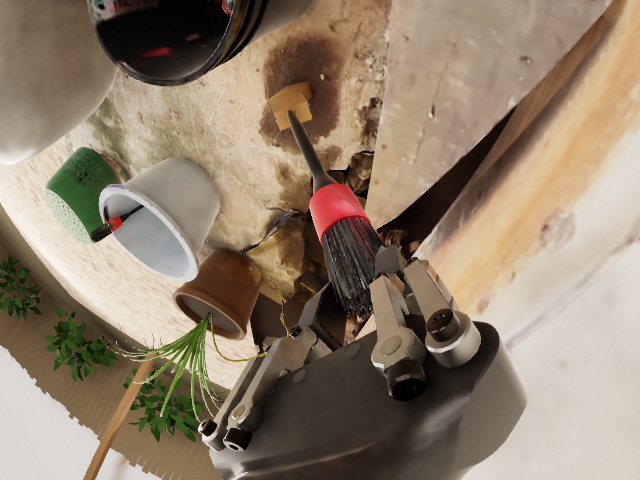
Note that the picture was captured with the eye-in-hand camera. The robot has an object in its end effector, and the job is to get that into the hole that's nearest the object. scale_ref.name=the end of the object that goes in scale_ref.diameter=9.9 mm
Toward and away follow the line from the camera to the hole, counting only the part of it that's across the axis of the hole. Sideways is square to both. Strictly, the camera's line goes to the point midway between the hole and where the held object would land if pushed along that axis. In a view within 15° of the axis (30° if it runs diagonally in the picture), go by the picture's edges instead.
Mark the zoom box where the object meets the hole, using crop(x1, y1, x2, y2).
crop(230, 50, 330, 150)
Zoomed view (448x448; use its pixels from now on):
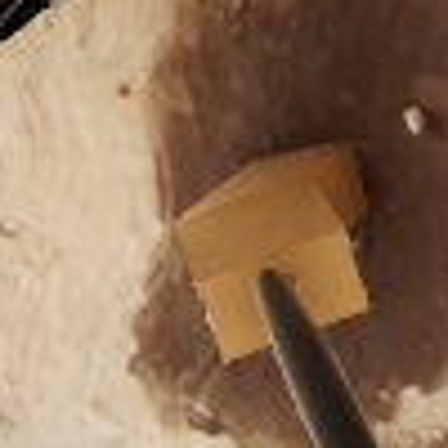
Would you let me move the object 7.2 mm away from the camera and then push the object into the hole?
Not yet. Swing the object's back end 4° towards the camera, pivoting on its leading end. Then make that move, and slide it straight in.
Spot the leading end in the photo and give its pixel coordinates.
(265, 273)
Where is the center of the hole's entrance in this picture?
(277, 293)
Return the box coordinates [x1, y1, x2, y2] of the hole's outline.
[253, 271, 300, 314]
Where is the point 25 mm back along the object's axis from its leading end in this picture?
(288, 320)
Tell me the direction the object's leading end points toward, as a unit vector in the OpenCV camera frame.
[-0.27, -0.74, 0.62]
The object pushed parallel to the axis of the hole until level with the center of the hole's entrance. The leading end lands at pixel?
(263, 268)
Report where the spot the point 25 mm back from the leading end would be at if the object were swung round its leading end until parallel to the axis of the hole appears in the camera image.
(285, 314)
